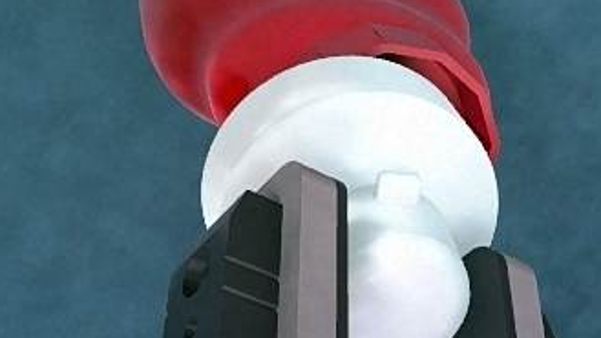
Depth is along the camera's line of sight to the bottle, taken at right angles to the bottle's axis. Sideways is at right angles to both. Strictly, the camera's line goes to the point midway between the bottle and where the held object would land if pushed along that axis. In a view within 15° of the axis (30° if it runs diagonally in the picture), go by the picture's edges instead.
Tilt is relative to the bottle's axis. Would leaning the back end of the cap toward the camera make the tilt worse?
No
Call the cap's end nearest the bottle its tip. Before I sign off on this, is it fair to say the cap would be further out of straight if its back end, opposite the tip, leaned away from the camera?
Yes
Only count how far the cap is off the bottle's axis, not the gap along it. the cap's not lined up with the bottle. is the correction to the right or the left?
to the right
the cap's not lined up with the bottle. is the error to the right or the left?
to the left
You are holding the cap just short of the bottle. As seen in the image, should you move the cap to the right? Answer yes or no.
Yes
